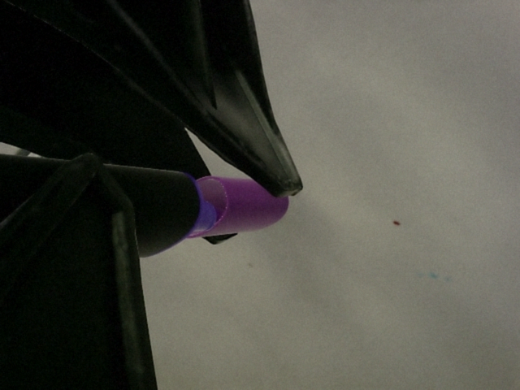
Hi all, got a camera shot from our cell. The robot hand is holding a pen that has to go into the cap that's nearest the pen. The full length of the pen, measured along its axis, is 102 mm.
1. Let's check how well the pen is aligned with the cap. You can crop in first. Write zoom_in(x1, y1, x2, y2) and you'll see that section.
zoom_in(90, 70, 350, 330)
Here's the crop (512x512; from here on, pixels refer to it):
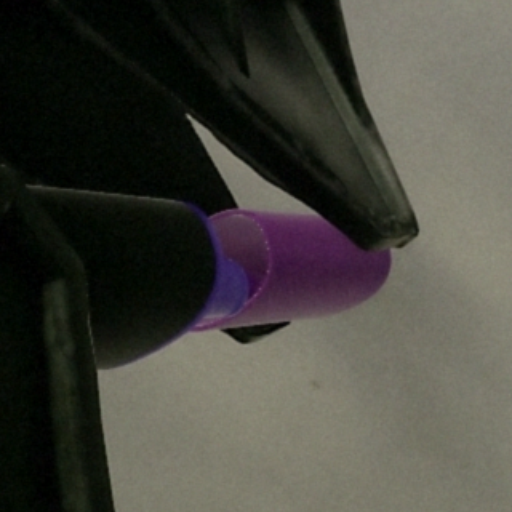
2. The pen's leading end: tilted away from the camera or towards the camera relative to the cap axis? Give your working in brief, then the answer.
Leading end at (252, 288)
20 mm back along its center line: (164, 287)
If it were straight, that would be at (140, 294)
The difference has a component of 20.7 px towards the camera
At about 5.02 px/mm, that's 20.7 / 5.02 = 4.1 mm
Its back end leans asin(4.1 / 20) = 12° that way, so its leading end points away from the camera
Final answer: Away
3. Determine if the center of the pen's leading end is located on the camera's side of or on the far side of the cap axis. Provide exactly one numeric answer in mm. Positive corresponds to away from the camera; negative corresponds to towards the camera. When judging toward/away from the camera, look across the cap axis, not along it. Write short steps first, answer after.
Leading end at (252, 288), cap at (211, 272)
Gap along the axis ≈ 3.0 mm
Pushed straight in, it lands at (267, 287)
Its miss has a component of 55.6 px towards the camera
Scale that way ≈ 4.62 px/mm
Offset = 55.6 / 4.62 = 12.0 mm
Final answer: -12.0
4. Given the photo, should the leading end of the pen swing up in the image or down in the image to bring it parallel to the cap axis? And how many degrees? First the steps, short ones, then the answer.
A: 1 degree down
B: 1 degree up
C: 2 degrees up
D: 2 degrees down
Leading end at (252, 288)
20 mm back along its center line: (164, 287)
If it were straight, that would be at (140, 294)
The difference has a component of 5.5 px up in the image
At about 7.91 px/mm, that's 5.5 / 7.91 = 0.7 mm
Its back end leans asin(0.7 / 20) = 2° that way, so its leading end points down in the image
Final answer: C
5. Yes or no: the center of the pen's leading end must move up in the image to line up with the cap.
Yes
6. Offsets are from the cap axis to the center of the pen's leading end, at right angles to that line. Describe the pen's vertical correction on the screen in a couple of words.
Move it up
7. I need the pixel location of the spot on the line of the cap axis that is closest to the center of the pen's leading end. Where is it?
(196, 272)
